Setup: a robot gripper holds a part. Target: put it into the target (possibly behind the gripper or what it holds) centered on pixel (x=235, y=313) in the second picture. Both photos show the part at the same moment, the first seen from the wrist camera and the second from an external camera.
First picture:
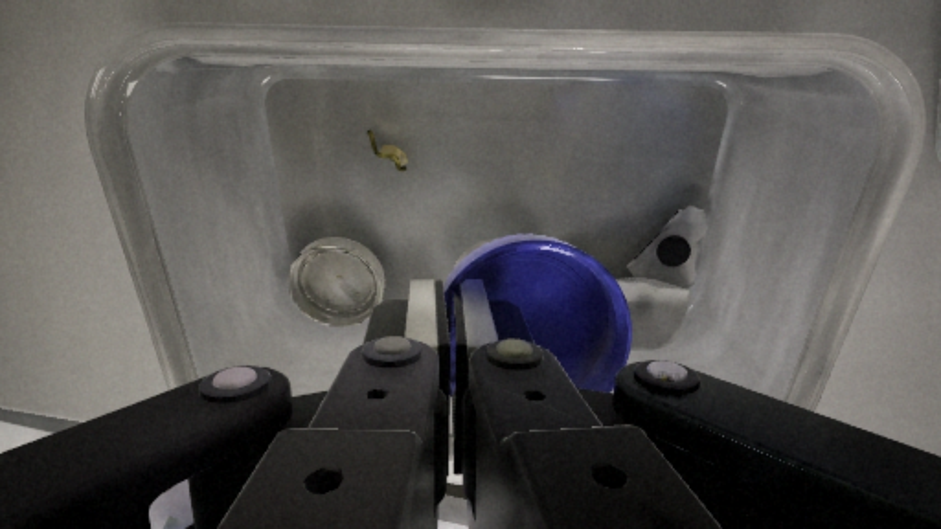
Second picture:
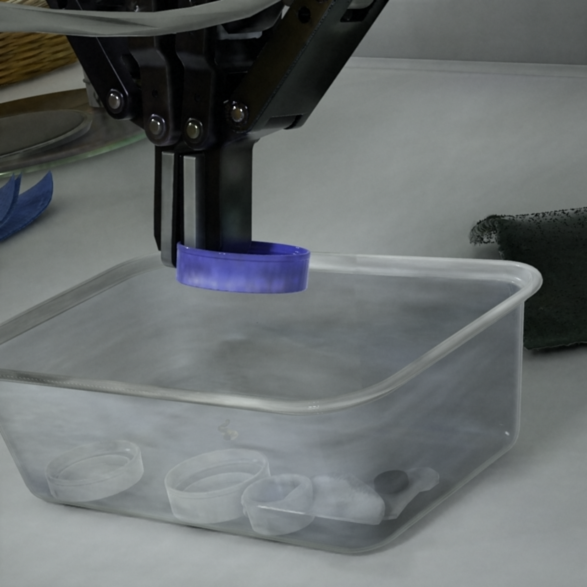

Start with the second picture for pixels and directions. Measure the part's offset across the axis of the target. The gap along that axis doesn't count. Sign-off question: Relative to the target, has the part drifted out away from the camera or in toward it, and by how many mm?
In toward the camera, 5.2 mm

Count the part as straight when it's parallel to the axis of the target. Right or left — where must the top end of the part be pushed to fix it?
It must be pushed to the left.

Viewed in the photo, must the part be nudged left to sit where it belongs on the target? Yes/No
Yes

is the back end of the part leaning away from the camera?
yes

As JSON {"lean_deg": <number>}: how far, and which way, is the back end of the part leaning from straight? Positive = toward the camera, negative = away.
{"lean_deg": -9.4}
